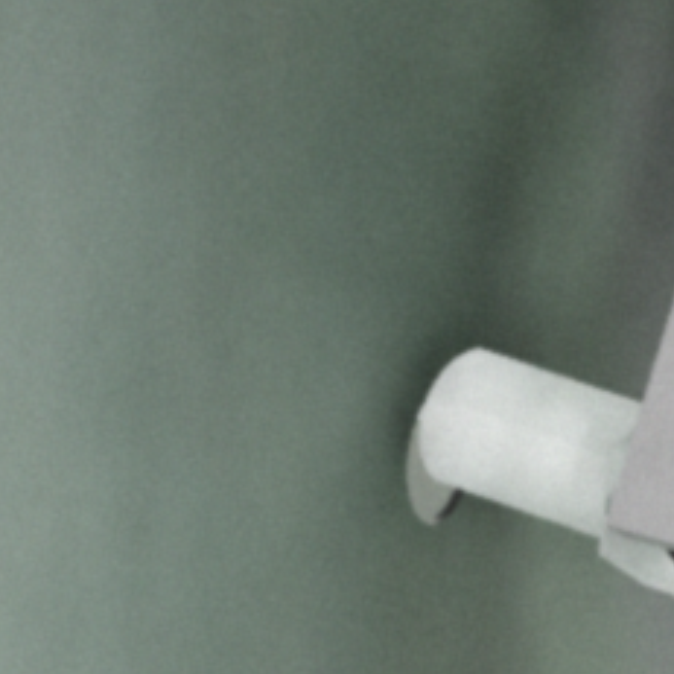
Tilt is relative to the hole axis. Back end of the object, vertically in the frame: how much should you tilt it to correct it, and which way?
9°, up
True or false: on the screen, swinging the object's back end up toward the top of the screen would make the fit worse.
False
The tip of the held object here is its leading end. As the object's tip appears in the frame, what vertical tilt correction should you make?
Tip tilted down
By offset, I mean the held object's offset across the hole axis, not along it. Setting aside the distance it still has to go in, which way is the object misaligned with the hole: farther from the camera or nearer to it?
Nearer
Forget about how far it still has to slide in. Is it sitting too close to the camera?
Yes
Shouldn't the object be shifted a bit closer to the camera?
No
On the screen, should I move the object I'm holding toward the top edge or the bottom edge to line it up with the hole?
bottom
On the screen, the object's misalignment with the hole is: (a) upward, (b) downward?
(a) upward
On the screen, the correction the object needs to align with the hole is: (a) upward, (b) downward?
(b) downward
